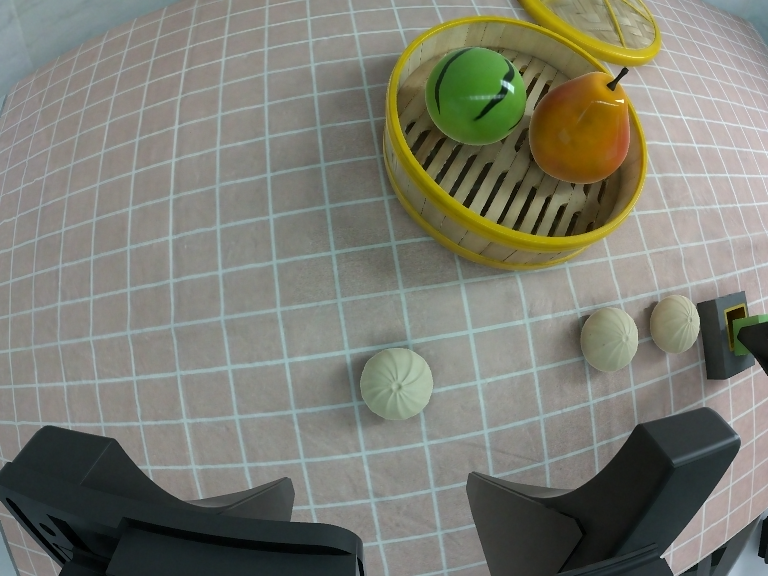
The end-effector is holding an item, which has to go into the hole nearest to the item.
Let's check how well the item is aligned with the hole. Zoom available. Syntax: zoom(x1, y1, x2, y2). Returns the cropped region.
zoom(638, 260, 768, 390)
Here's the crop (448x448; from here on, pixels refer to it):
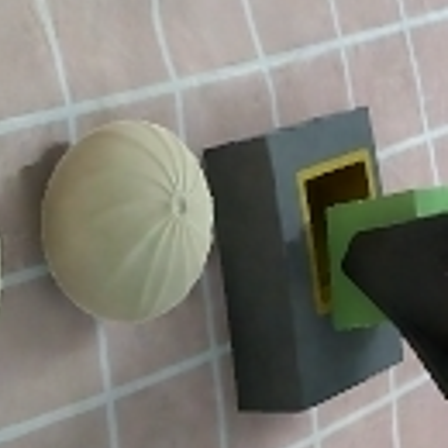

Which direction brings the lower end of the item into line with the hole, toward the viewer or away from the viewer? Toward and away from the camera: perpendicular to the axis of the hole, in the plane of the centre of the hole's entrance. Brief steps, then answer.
Leading end at [357, 265], hole at [344, 230]
Gap along the axis ≈ 2.3 mm
Pushed straight in, it lands at [352, 265]
Its miss has a component of 5.3 px away from the viewer
Scale that way ≈ 1.79 px/mm
Offset = 5.3 / 1.79 = 3.0 mm
So: toward

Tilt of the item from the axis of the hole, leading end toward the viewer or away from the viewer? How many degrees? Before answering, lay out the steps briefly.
Leading end at [357, 265]
10 mm back along its center line: [383, 261]
If it were straight, that would be at [382, 262]
The difference has a component of 1.0 px away from the viewer
At about 1.76 px/mm, that's 1.0 / 1.76 = 0.6 mm
Its tail end leans asin(0.6 / 10) = 3° that way, so its leading end points toward the viewer
So: toward, 3 deg

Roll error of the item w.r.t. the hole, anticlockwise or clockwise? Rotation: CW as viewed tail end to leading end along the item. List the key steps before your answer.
Across its leading end, its midline runs from [353, 205] to [361, 324]
Matched to the hole, that would run from [349, 206] to [365, 323]
So it's rolled about 8° clockwise
So: clockwise
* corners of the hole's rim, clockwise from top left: [303, 180], [364, 159], [382, 277], [321, 304]
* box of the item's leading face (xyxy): [324, 203, 387, 330]
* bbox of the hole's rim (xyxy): [303, 159, 382, 304]
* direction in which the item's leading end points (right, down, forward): [-0.07, 0.18, 0.98]
